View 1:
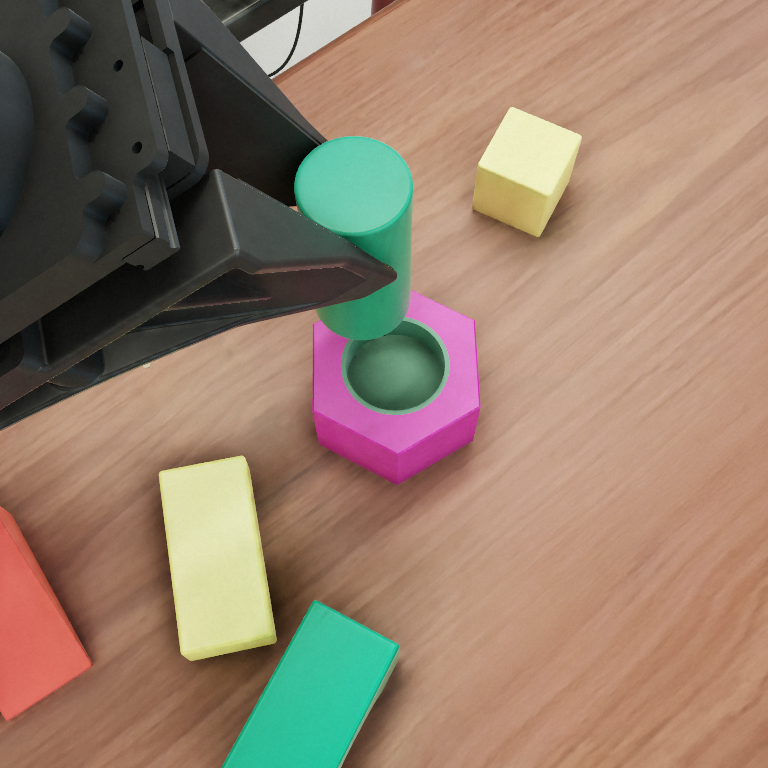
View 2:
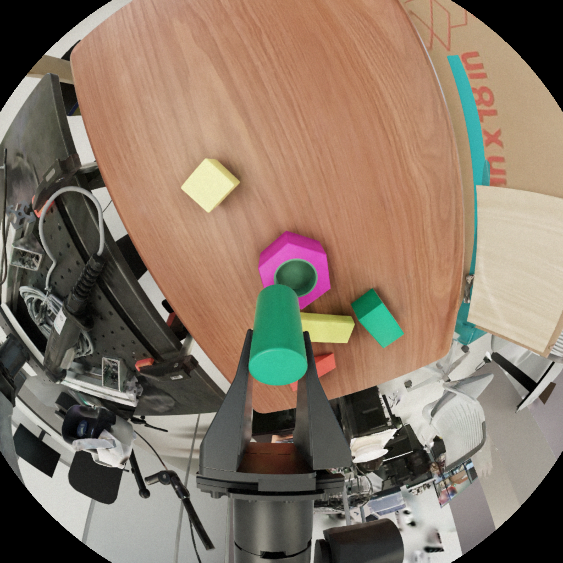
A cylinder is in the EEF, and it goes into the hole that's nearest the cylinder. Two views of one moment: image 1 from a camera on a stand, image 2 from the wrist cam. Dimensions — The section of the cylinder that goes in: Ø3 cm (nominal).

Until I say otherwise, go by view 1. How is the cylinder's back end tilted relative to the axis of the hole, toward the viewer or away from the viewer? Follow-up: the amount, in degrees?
0°

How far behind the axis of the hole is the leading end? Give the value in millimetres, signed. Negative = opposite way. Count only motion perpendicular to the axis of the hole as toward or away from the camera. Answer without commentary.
12.3
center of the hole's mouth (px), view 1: (395, 364)
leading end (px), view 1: (361, 297)
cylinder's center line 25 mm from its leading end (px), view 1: (360, 256)
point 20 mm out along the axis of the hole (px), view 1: (395, 337)
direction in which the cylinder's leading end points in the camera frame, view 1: [0.00, 0.39, 0.92]
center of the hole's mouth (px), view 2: (295, 279)
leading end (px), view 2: (277, 302)
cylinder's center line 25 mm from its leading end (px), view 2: (277, 324)
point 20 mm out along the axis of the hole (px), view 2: (298, 292)
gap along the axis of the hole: 23.5 mm
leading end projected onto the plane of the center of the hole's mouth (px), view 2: (277, 285)
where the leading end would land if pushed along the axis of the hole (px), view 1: (363, 331)
